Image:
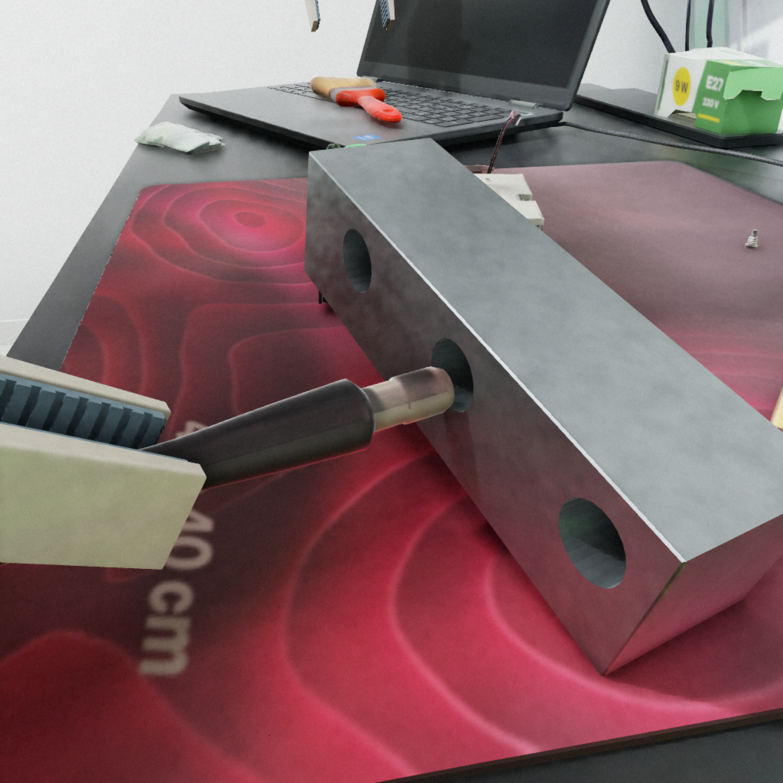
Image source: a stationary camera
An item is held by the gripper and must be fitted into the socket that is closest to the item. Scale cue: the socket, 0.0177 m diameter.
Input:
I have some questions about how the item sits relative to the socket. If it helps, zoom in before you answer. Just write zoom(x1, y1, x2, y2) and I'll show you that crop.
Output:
zoom(240, 210, 590, 560)
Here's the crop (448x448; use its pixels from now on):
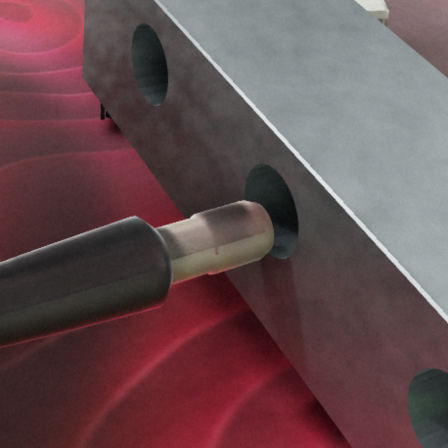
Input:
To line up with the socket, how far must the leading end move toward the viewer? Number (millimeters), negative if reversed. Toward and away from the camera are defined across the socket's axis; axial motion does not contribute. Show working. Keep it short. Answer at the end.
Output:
Leading end at [260, 227], socket at [270, 211]
Gap along the axis ≈ 1.9 mm
Pushed straight in, it lands at [269, 224]
Its miss has a component of 5.1 px away from the viewer
Scale that way ≈ 2.7 px/mm
Offset = 5.1 / 2.7 = 1.9 mm
So: +1.9
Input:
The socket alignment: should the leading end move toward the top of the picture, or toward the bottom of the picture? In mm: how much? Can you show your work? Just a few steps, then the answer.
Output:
Leading end at [260, 227], socket at [270, 211]
Gap along the axis ≈ 1.9 mm
Pushed straight in, it lands at [269, 224]
Its miss has a component of 12.3 px toward the bottom of the picture
Scale that way ≈ 5.49 px/mm
Offset = 12.3 / 5.49 = 2.2 mm
So: up, 2.2 mm
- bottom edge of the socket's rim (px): [284, 258]
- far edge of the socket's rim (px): [248, 218]
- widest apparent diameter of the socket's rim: 98 px
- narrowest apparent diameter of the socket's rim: 48 px
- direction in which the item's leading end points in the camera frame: [0.88, -0.25, 0.41]
